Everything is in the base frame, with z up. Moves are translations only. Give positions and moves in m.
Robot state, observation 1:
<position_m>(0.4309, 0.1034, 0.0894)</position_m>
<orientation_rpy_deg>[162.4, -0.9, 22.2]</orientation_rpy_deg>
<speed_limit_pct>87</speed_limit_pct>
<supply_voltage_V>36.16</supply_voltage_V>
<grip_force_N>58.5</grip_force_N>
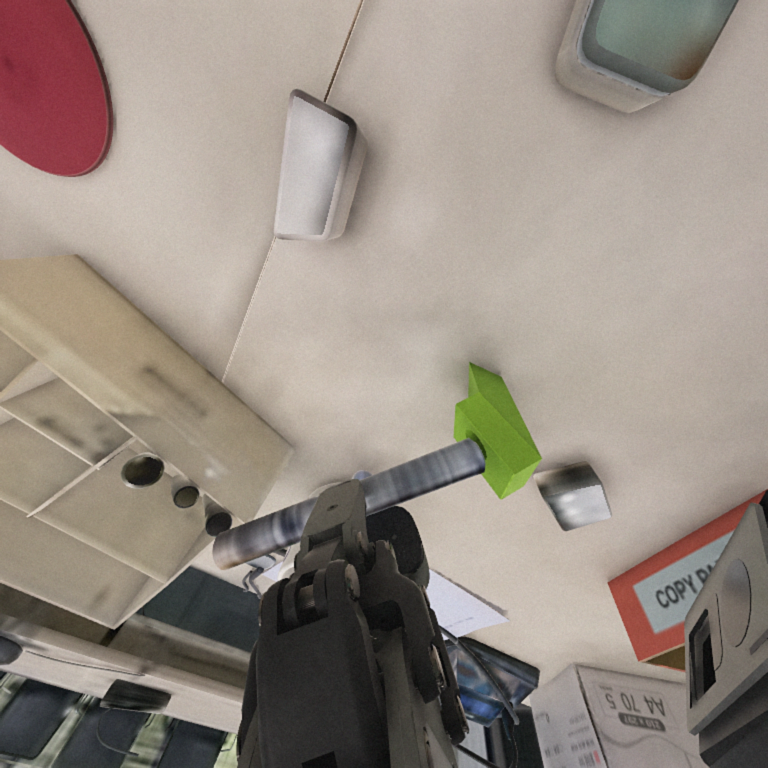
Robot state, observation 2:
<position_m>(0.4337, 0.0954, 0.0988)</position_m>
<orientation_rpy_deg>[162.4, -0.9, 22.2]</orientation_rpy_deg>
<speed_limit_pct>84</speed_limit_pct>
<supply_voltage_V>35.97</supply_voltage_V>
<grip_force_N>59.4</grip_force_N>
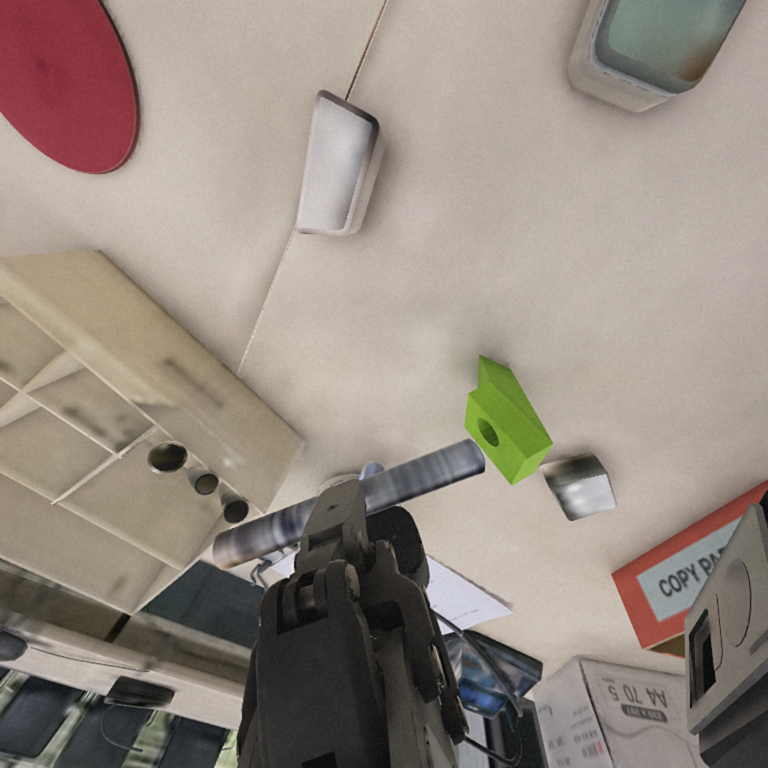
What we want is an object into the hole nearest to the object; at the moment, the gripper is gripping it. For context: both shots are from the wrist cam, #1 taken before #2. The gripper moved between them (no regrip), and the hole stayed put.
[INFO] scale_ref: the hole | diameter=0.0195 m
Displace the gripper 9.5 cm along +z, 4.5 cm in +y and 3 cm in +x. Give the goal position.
(0.4637, 0.1404, 0.1938)
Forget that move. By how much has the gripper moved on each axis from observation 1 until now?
(0.0028, -0.0080, 0.0094)
